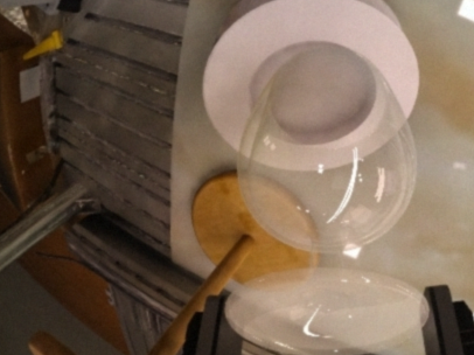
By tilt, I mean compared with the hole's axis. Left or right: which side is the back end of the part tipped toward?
Left
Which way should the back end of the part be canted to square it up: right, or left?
It should be canted right.
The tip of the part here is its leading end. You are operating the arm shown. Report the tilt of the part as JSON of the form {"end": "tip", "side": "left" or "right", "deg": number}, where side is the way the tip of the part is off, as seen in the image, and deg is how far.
{"end": "tip", "side": "right", "deg": 5.3}
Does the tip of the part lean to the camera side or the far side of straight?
It leans to the far side, by 8.1°.
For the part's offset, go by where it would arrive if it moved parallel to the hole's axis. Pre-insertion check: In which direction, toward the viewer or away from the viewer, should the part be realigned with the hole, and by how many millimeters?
Away from the viewer, 2.6 mm
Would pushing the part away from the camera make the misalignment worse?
No
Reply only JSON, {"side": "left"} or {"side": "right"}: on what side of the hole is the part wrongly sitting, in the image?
{"side": "right"}
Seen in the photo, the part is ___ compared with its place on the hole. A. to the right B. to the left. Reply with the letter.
A
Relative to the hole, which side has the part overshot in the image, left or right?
Right
